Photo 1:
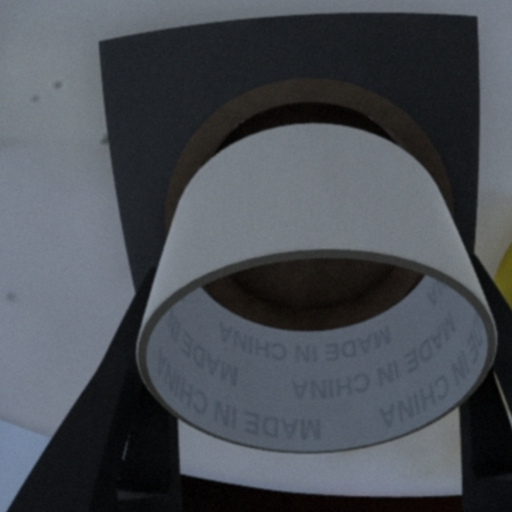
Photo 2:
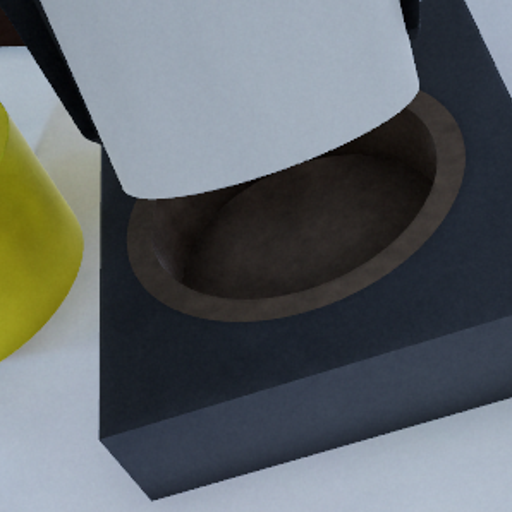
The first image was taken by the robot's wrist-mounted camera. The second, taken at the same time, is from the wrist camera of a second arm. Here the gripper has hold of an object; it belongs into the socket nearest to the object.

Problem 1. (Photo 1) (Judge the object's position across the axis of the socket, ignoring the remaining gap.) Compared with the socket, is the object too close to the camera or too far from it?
Too far
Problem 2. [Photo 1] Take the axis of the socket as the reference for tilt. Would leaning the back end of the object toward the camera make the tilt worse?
No
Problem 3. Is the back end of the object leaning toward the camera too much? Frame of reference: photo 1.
No
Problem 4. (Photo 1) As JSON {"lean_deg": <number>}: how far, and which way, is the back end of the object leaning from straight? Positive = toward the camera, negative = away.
{"lean_deg": -21}
